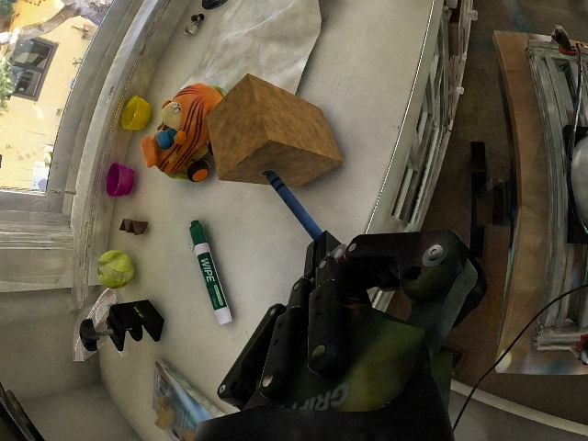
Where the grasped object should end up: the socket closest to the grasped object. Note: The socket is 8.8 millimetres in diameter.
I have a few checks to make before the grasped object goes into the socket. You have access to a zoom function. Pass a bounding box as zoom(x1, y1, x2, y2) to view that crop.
zoom(220, 120, 320, 220)
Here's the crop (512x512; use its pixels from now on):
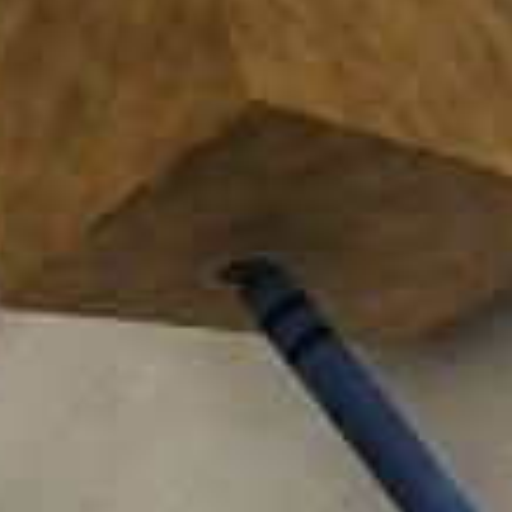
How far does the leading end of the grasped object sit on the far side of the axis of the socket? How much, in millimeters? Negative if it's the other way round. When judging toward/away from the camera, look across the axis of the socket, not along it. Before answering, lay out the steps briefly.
Leading end at (258, 279), socket at (241, 271)
Gap along the axis ≈ 4.8 mm
Pushed straight in, it lands at (249, 248)
Its miss has a component of 19.4 px nearer to the camera
Scale that way ≈ 2.84 px/mm
Offset = 19.4 / 2.84 = 6.8 mm
Answer: -6.8
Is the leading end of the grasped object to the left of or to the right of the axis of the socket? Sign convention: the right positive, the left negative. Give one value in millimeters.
1.9
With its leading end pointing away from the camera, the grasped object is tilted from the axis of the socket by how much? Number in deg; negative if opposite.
4
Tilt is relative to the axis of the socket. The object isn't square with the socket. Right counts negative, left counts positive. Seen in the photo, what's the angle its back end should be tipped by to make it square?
19°
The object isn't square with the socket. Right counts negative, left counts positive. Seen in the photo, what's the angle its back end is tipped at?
-19°
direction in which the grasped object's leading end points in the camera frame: [-0.59, -0.77, 0.25]
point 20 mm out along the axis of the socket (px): (279, 400)
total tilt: 20°
